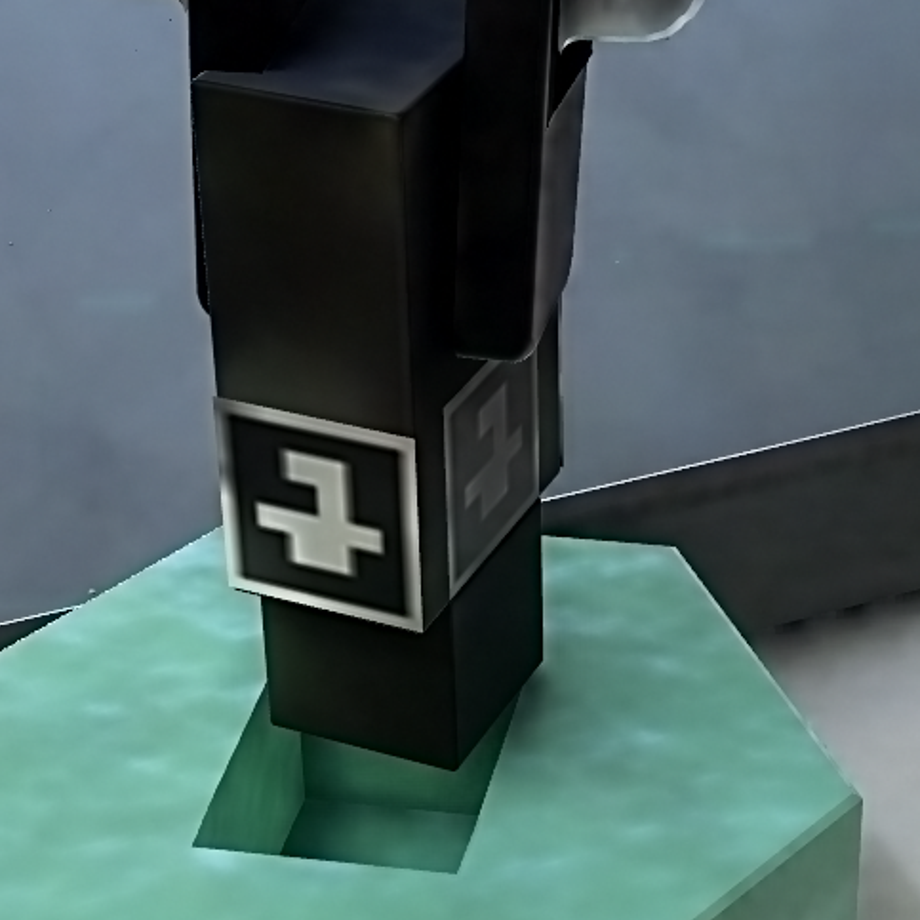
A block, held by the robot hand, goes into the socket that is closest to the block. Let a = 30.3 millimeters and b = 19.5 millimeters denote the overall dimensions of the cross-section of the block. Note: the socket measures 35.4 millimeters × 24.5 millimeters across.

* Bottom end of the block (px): (408, 693)
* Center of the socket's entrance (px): (369, 744)
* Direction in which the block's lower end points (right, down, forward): [0.03, 0.83, 0.56]
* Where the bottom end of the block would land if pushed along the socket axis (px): (409, 697)
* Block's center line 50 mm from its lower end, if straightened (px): (384, 214)
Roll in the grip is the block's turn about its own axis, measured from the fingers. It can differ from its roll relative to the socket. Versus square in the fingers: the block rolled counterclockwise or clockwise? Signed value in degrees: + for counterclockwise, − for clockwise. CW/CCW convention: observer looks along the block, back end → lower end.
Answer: -14
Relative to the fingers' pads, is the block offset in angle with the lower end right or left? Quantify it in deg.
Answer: Right, 2°
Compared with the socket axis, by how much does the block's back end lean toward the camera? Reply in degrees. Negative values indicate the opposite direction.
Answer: 0
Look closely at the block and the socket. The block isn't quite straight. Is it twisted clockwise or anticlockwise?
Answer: clockwise
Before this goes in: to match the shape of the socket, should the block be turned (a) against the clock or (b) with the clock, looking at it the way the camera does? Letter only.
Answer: a
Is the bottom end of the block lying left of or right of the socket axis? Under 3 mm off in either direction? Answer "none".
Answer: Right
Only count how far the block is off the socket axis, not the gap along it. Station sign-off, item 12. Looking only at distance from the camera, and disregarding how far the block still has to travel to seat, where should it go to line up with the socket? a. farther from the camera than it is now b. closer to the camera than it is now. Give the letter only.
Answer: b
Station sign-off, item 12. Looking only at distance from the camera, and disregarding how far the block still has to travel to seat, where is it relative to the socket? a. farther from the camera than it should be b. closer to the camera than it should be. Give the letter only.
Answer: a
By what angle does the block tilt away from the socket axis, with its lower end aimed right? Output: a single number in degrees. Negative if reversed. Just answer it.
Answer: 0
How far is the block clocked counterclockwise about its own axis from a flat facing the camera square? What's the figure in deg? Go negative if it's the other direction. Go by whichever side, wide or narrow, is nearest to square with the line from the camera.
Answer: -28
